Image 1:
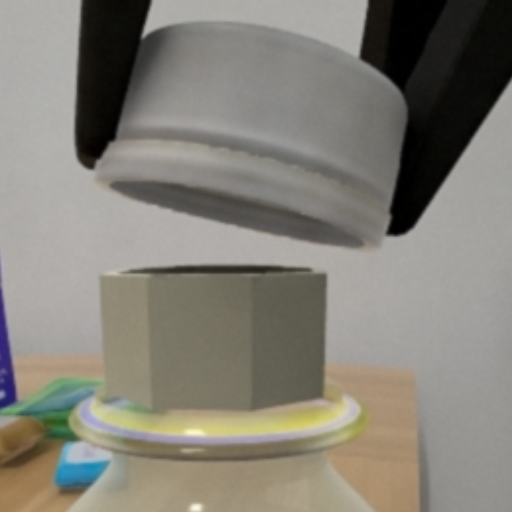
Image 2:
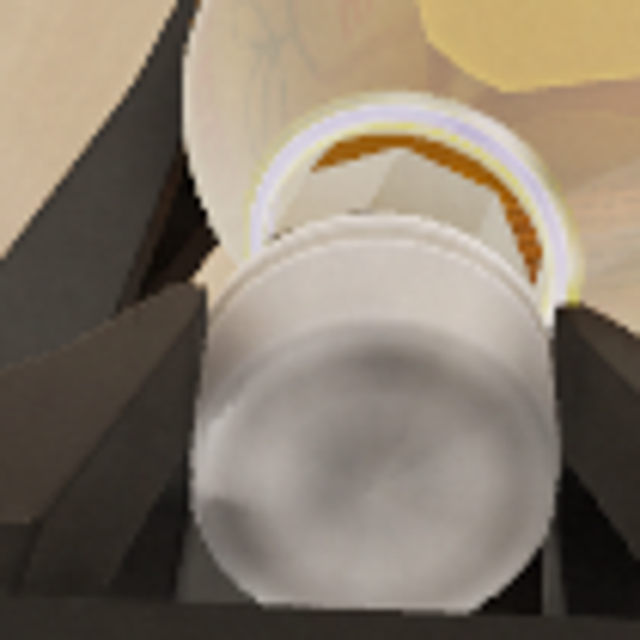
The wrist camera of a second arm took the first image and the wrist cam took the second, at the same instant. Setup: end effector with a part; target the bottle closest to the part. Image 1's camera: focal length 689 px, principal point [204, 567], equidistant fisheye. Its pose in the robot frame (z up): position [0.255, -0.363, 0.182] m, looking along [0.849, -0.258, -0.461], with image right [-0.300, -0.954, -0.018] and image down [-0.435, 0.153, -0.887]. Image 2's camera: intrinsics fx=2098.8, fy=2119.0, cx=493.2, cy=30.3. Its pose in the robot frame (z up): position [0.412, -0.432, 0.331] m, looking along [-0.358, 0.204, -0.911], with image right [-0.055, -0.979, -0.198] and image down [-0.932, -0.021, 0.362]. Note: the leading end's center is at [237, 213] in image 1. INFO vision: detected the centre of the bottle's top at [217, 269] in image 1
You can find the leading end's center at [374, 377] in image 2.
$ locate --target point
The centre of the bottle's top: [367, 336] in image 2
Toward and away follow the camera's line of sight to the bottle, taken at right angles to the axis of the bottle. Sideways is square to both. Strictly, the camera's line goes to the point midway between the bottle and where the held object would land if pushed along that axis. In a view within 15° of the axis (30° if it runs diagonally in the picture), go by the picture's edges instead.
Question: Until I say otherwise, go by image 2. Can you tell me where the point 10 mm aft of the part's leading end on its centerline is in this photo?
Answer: [375, 443]
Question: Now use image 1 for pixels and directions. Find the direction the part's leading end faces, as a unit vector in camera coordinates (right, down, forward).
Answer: [-0.23, 0.89, 0.39]
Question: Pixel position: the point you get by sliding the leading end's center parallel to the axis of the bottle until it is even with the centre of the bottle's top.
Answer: [237, 268]
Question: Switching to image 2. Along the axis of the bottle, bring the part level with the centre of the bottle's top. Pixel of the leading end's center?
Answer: [391, 341]
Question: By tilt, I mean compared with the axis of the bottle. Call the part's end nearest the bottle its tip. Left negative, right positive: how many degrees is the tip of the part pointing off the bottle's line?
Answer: -13°
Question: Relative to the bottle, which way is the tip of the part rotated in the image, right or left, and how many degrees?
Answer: Left, 13 degrees
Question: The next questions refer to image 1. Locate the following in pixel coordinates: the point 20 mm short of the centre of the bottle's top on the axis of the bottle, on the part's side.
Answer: [213, 81]
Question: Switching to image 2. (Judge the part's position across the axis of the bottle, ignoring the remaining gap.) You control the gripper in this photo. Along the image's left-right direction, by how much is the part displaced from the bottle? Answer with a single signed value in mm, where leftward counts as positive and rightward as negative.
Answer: -2.1 mm
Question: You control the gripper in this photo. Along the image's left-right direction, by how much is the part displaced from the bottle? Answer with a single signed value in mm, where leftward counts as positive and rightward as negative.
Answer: -2.1 mm
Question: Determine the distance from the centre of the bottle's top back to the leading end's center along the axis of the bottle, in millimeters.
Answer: 5.8 mm
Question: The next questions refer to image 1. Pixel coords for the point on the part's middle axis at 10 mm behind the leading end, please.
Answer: [259, 124]
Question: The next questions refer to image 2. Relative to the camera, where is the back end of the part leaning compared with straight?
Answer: Toward the camera
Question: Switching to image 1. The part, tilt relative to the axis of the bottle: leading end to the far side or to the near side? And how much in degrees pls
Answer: near side, 5°
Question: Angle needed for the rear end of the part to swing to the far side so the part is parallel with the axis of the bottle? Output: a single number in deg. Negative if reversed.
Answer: -5
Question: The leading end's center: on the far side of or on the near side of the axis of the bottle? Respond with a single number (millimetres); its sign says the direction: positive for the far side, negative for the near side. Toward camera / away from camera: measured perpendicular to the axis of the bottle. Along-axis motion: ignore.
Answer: 0.3
